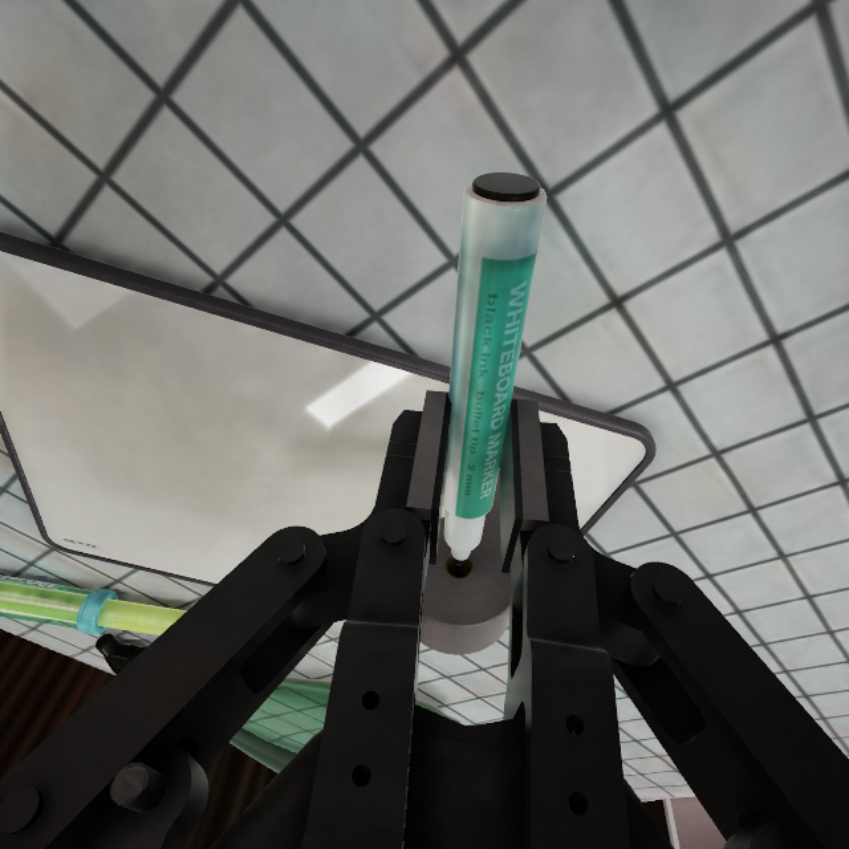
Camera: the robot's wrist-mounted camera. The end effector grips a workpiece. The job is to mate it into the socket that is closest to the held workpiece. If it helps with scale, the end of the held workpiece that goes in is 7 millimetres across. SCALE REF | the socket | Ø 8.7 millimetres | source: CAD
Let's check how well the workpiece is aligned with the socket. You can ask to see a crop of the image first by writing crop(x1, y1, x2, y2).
crop(380, 490, 520, 630)
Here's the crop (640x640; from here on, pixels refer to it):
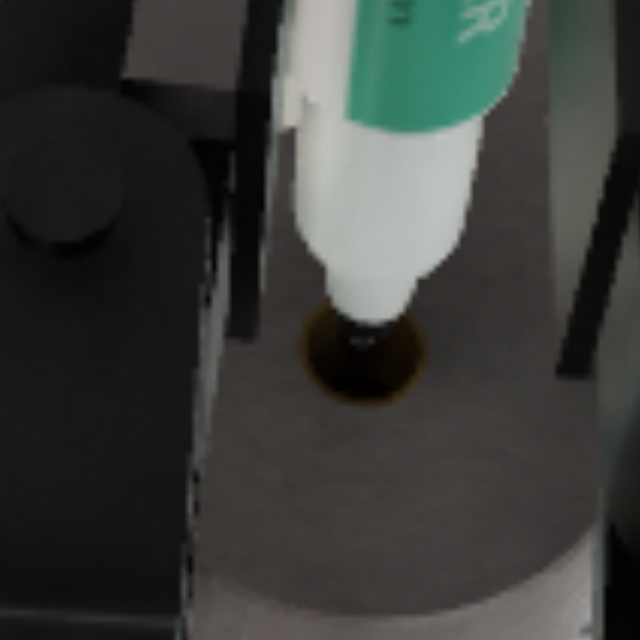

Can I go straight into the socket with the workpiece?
Yes. It's lined up and straight, so guide it straight in.
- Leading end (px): [362, 338]
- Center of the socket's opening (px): [362, 349]
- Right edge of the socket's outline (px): [420, 358]
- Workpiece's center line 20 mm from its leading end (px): [382, 178]
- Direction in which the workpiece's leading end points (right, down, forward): [-0.02, 0.73, 0.68]
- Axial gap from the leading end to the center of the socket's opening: 2.3 mm
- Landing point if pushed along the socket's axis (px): [360, 354]
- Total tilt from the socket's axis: 0°
